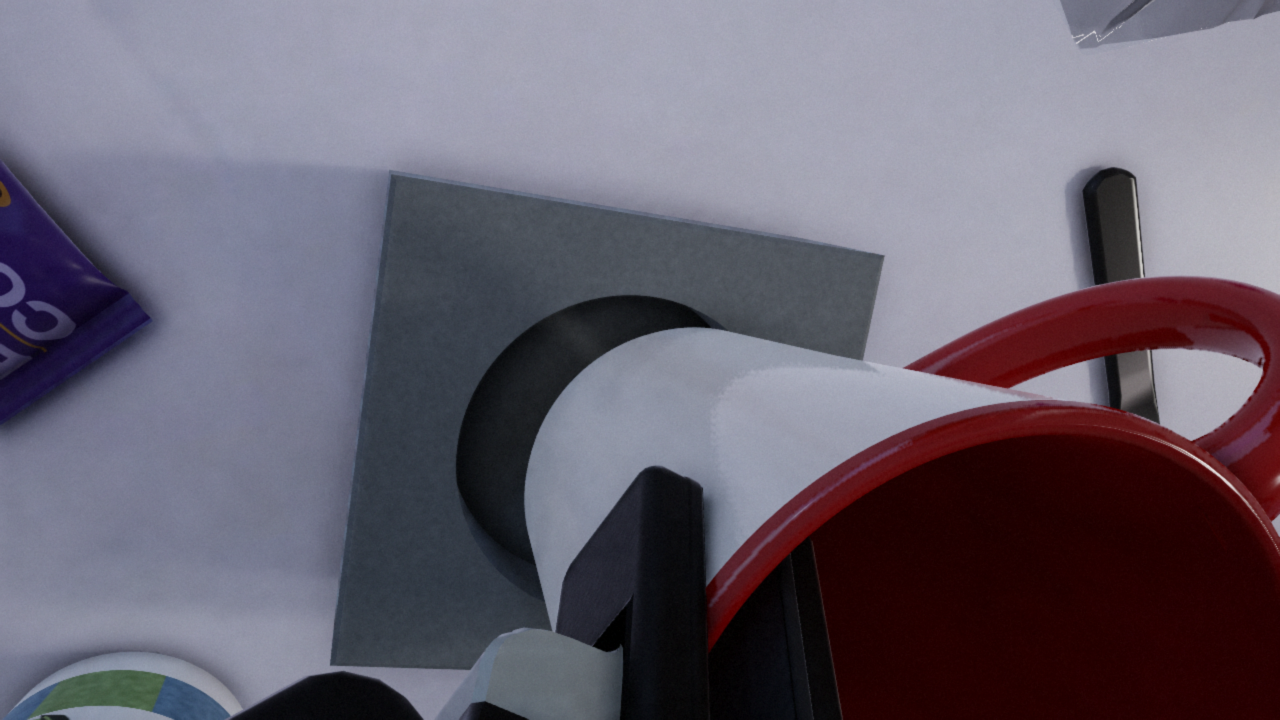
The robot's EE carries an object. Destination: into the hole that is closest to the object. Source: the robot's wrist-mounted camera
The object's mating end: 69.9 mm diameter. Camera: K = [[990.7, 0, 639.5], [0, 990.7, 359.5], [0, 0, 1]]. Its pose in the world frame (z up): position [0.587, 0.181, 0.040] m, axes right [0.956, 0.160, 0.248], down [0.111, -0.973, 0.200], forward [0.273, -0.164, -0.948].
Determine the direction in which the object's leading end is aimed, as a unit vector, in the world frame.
[-0.04, -0.01, -1.00]
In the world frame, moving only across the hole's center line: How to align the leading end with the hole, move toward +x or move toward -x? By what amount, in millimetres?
-x, 10.8 mm
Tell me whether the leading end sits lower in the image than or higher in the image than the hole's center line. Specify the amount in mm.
Lower, 3.6 mm
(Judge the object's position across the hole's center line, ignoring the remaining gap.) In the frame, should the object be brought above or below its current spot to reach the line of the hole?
Above
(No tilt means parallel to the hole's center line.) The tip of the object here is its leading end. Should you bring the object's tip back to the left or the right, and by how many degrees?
The right, 2.1°
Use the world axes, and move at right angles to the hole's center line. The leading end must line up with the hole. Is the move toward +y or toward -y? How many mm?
+y, 1.9 mm
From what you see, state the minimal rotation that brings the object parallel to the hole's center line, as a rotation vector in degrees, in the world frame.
[0, -2, 0]
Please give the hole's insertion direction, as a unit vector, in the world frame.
[0.00, 0.00, -1.00]
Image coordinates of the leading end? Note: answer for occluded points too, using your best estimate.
(678, 481)
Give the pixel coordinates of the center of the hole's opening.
(624, 459)
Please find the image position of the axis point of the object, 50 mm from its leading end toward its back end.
(776, 576)
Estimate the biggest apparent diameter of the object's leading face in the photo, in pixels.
312 px
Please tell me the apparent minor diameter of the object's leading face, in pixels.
280 px
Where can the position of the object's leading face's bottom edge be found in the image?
(677, 625)
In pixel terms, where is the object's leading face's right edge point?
(820, 467)
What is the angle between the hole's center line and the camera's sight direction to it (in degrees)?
22.1°
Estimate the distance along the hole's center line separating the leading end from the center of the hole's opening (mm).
6.1 mm
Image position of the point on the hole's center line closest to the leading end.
(631, 468)
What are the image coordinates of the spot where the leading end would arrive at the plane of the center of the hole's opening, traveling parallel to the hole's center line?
(670, 472)
